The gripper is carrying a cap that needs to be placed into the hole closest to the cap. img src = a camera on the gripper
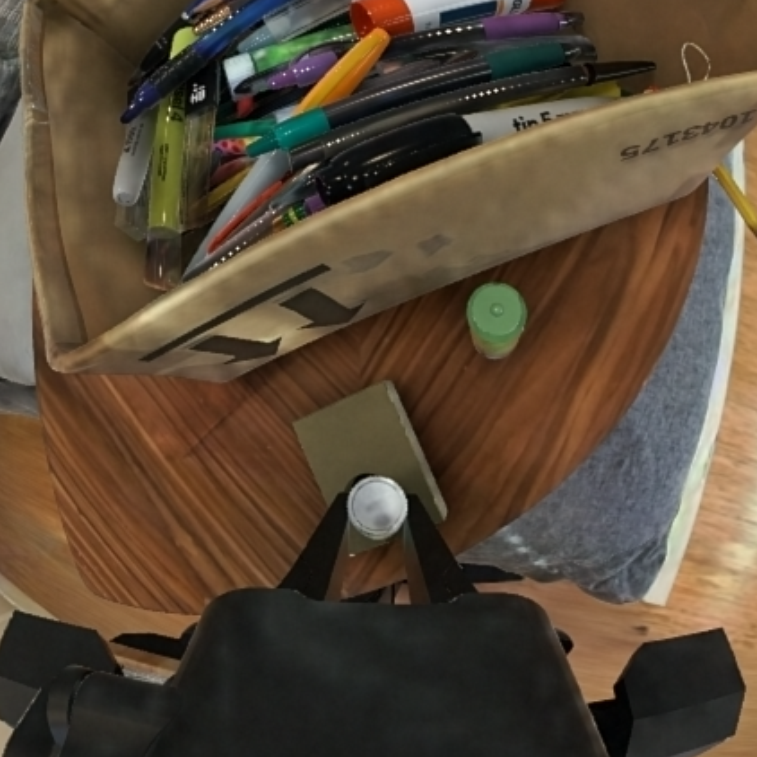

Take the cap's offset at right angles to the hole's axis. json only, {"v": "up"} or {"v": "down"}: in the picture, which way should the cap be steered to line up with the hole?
{"v": "up"}

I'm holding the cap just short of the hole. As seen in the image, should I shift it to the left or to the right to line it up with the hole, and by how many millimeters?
To the left, 6.4 mm

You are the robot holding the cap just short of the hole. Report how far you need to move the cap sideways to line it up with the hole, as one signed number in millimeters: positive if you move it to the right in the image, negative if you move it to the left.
-6.4 mm

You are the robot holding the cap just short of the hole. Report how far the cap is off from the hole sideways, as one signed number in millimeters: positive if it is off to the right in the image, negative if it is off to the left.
+6.4 mm

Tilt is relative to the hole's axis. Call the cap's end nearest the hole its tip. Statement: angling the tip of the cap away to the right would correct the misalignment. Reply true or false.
true

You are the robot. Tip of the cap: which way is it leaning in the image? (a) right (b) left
b

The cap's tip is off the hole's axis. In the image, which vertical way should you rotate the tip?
Up

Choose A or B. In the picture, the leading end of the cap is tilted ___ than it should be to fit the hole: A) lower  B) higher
A

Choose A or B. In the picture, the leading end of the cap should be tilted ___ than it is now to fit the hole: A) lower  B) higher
B
